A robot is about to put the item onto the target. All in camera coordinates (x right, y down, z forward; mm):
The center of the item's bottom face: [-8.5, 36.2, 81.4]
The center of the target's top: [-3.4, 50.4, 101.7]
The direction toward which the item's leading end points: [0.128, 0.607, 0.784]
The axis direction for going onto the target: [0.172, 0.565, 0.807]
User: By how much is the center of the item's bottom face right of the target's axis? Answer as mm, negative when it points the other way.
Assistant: -0.8
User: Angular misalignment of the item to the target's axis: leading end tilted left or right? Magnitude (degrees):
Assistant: left, 3°
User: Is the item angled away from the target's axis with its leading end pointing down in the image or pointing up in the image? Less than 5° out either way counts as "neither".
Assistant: neither
